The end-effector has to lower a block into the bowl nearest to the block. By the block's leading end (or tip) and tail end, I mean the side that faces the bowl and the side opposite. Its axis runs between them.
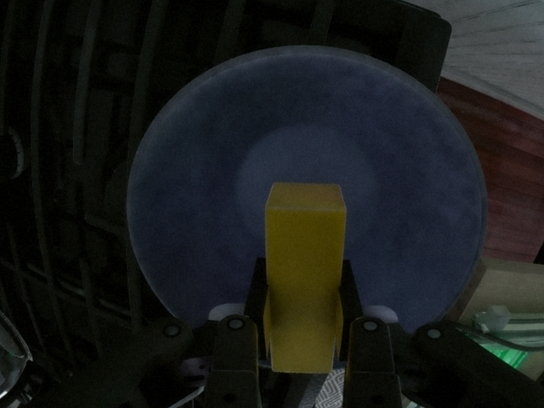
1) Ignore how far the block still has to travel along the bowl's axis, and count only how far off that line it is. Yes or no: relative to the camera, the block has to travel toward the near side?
Yes
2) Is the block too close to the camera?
No.
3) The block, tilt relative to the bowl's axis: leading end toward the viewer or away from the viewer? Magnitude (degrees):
1° away
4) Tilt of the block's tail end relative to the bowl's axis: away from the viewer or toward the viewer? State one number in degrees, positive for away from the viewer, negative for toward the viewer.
-1
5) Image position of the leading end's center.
x=304, y=269
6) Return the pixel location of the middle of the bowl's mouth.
x=304, y=251
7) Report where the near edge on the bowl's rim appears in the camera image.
x=313, y=52
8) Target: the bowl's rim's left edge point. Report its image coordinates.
x=132, y=235
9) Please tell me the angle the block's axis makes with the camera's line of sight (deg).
33
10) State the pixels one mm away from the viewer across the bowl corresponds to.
1.9
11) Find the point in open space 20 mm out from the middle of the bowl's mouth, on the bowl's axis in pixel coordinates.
x=303, y=278
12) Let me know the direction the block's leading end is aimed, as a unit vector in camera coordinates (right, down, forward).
[-0.03, -0.23, 0.97]
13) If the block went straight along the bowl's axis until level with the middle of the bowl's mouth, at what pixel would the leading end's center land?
x=304, y=267
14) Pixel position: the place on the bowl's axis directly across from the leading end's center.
x=304, y=253
